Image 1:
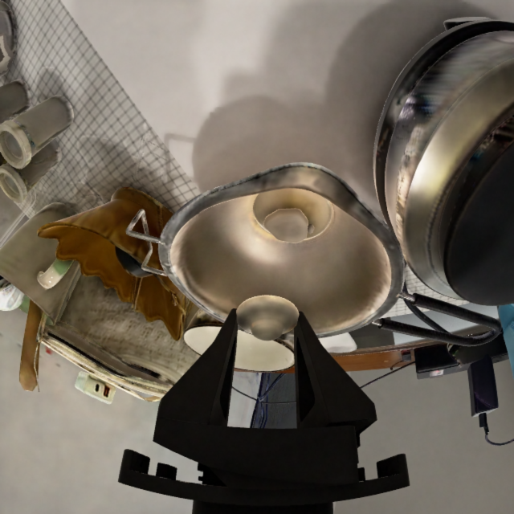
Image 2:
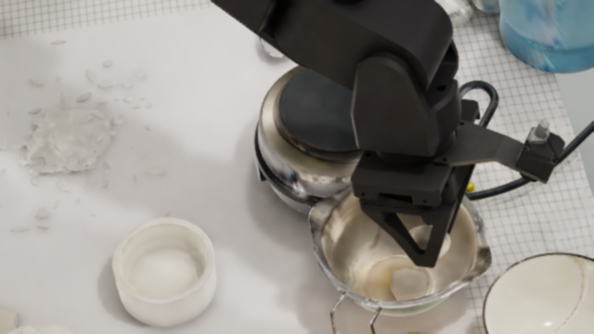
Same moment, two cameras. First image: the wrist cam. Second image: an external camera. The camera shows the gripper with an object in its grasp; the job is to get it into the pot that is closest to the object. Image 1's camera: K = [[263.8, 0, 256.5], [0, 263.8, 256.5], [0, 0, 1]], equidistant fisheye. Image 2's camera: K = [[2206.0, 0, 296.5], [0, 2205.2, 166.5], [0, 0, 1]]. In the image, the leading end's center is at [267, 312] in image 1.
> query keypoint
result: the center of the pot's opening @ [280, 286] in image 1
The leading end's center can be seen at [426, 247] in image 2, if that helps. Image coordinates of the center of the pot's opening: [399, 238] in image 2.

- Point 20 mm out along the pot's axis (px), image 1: [274, 321]
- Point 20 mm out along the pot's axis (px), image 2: [398, 221]
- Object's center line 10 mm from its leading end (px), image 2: [425, 236]
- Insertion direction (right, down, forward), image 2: [0.05, 0.63, 0.77]
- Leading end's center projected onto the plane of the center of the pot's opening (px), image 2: [426, 250]
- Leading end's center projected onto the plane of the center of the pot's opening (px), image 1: [268, 306]
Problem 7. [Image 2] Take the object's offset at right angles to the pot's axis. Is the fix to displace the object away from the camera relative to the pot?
Yes
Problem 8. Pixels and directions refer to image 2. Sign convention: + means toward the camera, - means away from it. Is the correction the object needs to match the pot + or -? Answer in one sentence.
The correction is -.
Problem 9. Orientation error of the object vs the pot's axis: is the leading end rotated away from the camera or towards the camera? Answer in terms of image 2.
Towards
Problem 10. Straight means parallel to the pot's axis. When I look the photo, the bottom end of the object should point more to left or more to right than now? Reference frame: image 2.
left
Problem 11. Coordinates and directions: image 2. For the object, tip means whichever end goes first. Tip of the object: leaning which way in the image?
Right
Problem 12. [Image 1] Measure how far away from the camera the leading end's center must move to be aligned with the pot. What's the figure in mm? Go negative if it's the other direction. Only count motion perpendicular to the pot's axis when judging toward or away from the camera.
-22.4
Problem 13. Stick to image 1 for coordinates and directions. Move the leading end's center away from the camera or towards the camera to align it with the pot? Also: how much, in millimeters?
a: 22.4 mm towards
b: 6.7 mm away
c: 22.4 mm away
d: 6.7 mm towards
a
